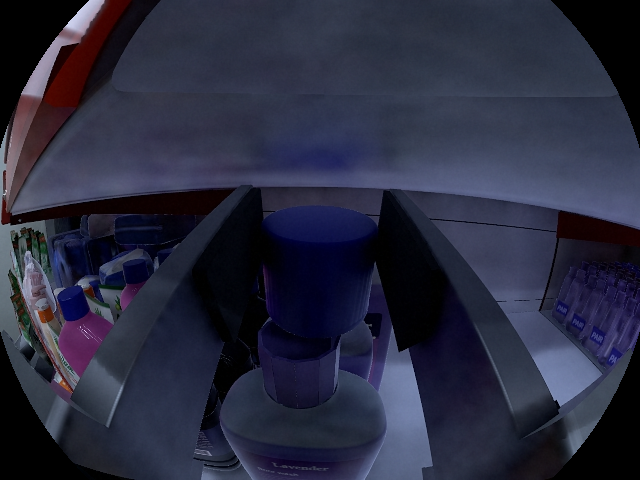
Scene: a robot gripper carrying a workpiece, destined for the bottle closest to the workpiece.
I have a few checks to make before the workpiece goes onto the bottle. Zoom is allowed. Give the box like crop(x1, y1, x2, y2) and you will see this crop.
crop(170, 170, 430, 430)
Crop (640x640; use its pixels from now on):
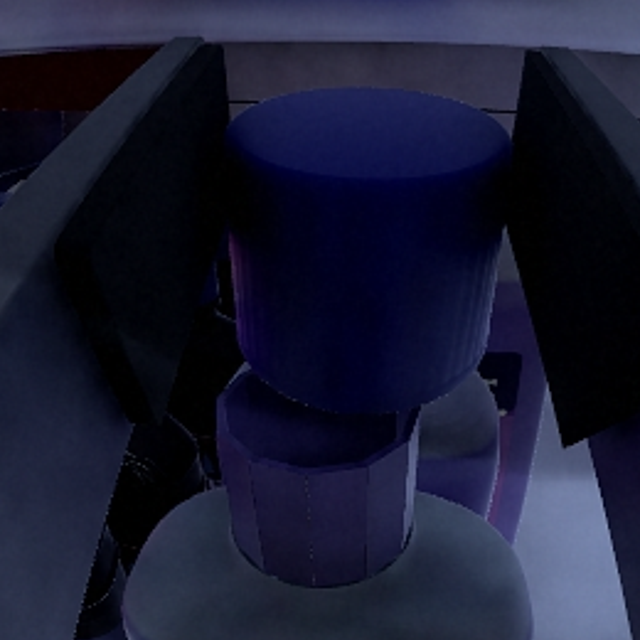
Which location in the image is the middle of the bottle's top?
(315, 406)
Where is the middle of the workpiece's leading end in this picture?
(362, 322)
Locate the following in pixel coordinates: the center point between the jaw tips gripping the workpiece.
(369, 123)
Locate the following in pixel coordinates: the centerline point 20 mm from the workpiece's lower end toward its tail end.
(365, 210)
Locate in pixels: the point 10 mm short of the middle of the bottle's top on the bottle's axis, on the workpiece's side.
(314, 354)
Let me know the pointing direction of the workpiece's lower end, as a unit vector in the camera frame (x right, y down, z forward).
[-0.03, 0.92, 0.40]
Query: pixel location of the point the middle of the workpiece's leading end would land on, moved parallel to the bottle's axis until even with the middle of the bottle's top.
(361, 392)
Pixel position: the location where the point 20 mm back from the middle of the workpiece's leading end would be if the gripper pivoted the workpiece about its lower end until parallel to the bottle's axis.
(363, 200)
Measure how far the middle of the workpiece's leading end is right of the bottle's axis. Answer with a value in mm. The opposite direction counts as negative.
7.6
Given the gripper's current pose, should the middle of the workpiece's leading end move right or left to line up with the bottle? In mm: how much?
7.6 mm left
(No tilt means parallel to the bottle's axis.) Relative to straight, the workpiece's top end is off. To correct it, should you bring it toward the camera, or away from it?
away
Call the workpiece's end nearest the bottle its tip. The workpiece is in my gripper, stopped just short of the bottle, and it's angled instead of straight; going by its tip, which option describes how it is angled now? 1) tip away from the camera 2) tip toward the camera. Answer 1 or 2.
1
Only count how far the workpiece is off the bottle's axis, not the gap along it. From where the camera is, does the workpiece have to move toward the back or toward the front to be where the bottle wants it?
front
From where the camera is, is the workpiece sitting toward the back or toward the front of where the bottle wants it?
back
